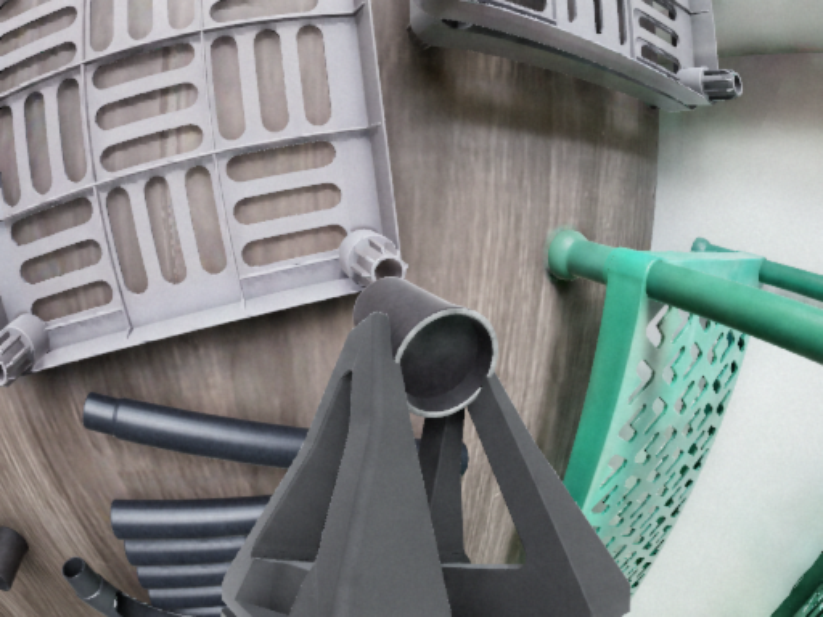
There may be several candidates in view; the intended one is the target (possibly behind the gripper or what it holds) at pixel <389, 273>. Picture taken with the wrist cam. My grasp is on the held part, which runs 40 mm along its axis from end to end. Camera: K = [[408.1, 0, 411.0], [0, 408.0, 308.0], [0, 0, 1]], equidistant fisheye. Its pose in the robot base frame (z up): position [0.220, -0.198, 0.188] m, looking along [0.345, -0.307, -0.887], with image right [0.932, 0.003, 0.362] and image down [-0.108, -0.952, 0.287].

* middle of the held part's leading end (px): (386, 311)
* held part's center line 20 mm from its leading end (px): (412, 334)
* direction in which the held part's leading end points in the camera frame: [-0.41, -0.31, 0.86]
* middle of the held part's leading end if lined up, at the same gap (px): (420, 294)
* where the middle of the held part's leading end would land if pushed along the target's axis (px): (360, 286)
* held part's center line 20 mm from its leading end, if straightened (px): (409, 333)

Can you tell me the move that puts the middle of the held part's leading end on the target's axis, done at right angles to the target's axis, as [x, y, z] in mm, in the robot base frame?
[11.3, 4.4, 0.0]

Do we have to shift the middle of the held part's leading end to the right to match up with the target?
yes

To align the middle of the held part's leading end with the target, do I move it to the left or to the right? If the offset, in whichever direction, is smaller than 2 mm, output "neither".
right

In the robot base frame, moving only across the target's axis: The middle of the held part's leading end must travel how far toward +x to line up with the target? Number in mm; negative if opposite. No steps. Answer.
11.3

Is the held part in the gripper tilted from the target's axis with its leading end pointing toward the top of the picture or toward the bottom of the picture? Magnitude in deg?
1.5° up

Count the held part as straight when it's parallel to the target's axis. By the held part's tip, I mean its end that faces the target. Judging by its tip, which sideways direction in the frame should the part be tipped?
Right

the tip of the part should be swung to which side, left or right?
right

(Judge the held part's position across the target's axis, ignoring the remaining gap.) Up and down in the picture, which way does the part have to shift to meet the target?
Up

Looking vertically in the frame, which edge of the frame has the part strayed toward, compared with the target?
The bottom edge
